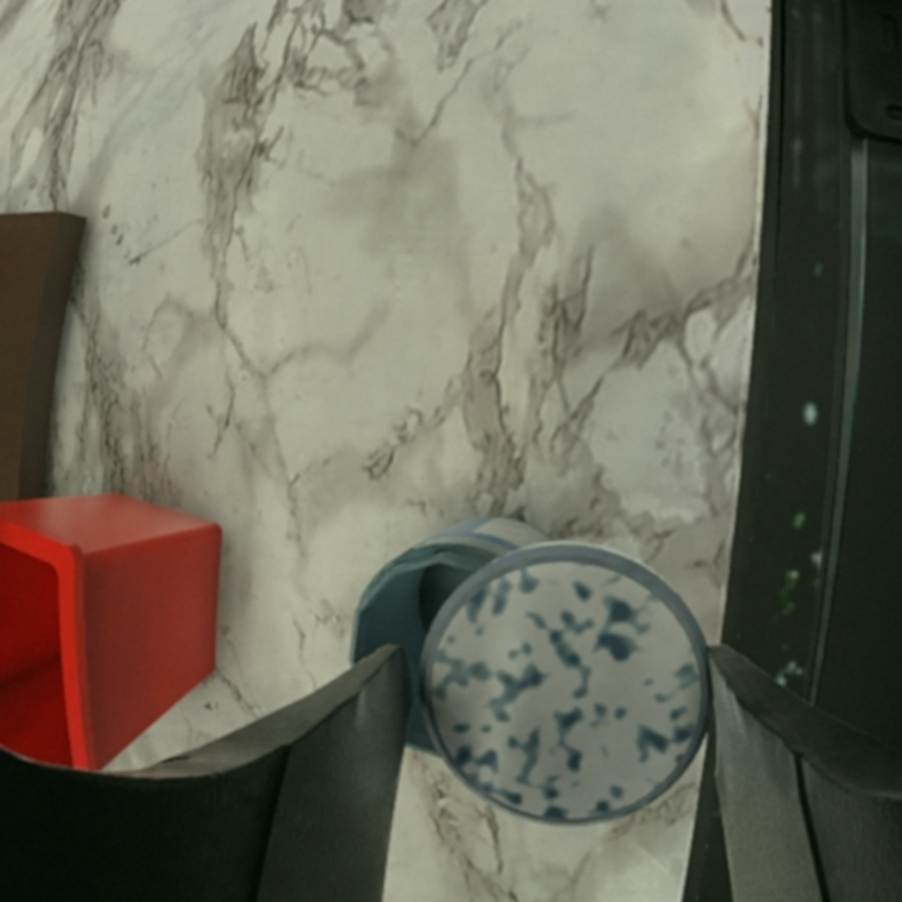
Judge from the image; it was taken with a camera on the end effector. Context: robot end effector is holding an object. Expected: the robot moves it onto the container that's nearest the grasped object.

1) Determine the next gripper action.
Swing the object's rear end 5° to the left and 5° toward the bottom of the picture, pivoting on its leading end. Shift the object 35 mm to the left and 4 mm toward the bottom of the picture. Then slide it straight on.
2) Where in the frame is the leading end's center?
(567, 683)
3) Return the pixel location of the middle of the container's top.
(446, 665)
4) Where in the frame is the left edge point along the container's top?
(348, 660)
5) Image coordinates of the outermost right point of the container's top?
(554, 669)
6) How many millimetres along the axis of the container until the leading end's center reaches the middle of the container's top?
18 mm
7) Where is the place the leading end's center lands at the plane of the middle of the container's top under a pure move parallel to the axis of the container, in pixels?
(577, 655)
